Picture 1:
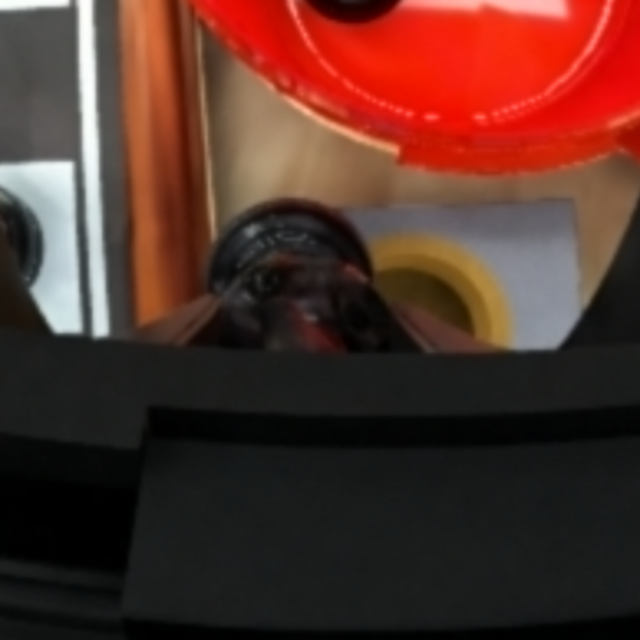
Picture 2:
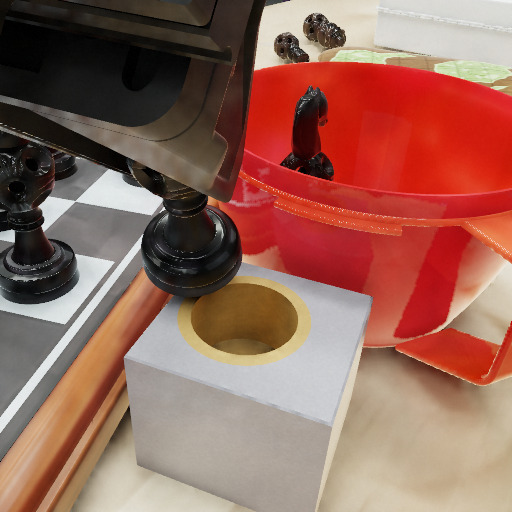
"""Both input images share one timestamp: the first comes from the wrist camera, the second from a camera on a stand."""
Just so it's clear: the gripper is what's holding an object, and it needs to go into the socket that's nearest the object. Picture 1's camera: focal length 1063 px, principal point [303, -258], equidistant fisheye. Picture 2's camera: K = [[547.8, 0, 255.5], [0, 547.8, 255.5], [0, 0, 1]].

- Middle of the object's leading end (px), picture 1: [290, 278]
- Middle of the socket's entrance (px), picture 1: [407, 333]
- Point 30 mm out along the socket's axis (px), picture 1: [420, 323]
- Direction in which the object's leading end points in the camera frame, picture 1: [-0.05, 0.30, 0.95]
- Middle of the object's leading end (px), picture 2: [193, 256]
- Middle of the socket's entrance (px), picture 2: [244, 316]
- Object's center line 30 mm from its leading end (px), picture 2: [183, 189]
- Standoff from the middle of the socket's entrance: 8.9 mm
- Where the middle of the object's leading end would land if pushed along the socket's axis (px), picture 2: [193, 278]
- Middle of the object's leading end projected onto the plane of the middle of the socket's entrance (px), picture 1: [291, 283]
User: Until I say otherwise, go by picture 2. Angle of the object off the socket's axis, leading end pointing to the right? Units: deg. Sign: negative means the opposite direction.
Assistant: 3
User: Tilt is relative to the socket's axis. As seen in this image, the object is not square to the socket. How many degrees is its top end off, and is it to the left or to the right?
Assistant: 3 degrees, to the left
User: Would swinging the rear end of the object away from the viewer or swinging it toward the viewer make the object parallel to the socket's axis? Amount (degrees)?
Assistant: Away, 18°
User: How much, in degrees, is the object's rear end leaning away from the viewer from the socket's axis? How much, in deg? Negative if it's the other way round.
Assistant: -18
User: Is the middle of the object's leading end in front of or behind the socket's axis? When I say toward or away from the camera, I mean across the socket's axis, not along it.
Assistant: Behind
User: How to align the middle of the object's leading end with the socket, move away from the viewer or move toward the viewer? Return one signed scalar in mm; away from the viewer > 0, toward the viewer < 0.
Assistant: -18.1
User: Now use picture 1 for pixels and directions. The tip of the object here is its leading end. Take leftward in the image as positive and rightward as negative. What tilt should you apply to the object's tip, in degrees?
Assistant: -4°
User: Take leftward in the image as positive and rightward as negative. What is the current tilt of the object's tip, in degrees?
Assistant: 4°
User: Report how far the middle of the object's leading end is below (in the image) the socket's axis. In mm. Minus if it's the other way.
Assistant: -10.4
